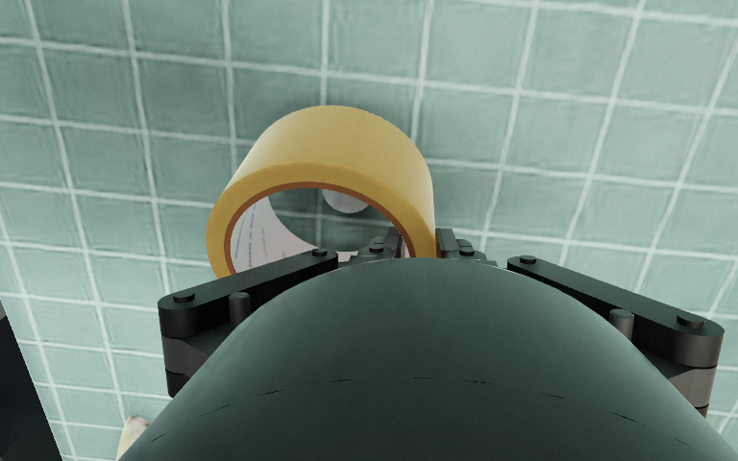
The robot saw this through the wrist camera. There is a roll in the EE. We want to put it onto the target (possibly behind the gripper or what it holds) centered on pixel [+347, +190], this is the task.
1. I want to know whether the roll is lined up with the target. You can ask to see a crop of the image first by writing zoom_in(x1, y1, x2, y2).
zoom_in(210, 50, 520, 360)
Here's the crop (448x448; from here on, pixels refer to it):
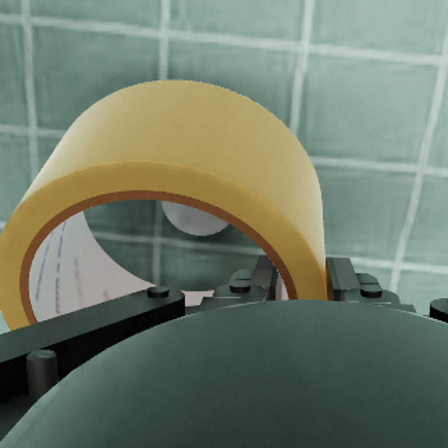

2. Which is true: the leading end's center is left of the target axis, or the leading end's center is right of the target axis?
left

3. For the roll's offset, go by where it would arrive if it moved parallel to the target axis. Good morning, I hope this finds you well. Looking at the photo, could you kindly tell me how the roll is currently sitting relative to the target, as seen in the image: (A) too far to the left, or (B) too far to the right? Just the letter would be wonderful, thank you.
A

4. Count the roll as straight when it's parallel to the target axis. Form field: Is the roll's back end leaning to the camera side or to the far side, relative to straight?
The back end leans 11° to the far side.

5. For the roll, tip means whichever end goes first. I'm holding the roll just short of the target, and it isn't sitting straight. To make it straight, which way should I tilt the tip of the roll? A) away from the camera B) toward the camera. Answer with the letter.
A

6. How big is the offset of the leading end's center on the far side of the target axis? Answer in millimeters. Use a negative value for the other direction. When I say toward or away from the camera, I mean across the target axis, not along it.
-0.4
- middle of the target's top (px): (198, 202)
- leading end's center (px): (185, 209)
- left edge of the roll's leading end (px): (52, 170)
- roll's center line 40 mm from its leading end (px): (166, 280)
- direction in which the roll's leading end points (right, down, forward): [0.09, -0.59, 0.80]
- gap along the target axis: 11.5 mm
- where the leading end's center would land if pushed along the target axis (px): (189, 198)
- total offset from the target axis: 3.9 mm
